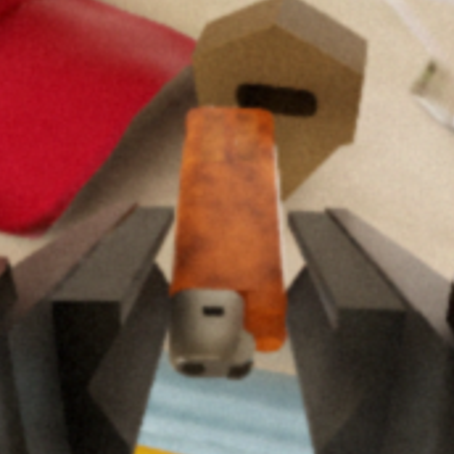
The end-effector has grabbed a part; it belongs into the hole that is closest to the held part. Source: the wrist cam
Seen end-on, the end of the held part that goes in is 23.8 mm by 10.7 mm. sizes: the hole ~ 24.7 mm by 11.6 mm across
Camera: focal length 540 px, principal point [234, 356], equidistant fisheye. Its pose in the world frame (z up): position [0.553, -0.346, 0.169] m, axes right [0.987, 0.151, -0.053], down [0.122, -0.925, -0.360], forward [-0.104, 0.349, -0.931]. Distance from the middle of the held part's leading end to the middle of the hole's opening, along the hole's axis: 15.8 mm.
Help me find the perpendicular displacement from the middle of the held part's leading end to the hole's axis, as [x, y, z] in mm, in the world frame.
[10.3, -0.7, -4.4]

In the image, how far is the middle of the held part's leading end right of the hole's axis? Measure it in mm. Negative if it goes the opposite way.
-11.0

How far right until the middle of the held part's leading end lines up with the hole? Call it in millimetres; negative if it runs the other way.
11.0
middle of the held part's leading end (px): [229, 121]
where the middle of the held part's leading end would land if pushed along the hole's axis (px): [241, 85]

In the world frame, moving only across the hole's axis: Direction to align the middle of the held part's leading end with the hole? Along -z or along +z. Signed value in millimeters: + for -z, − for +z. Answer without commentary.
4.4

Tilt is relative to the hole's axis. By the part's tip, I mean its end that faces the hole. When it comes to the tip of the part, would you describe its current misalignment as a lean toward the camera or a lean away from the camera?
Away

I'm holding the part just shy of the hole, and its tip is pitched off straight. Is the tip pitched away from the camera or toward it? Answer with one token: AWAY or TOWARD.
AWAY

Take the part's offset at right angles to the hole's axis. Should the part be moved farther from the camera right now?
Yes
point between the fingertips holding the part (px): [229, 260]

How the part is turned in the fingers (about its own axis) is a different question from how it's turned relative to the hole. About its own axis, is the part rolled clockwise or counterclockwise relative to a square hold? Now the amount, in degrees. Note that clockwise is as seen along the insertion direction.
1° clockwise
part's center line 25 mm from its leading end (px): [229, 180]

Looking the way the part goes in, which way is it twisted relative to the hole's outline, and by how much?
Clockwise, 5°

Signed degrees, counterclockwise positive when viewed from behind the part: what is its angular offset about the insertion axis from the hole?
-5

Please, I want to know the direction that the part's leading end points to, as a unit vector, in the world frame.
[-0.16, 0.98, -0.13]
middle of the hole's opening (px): [276, 100]
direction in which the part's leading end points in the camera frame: [0.00, -0.88, 0.48]
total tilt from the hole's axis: 15°
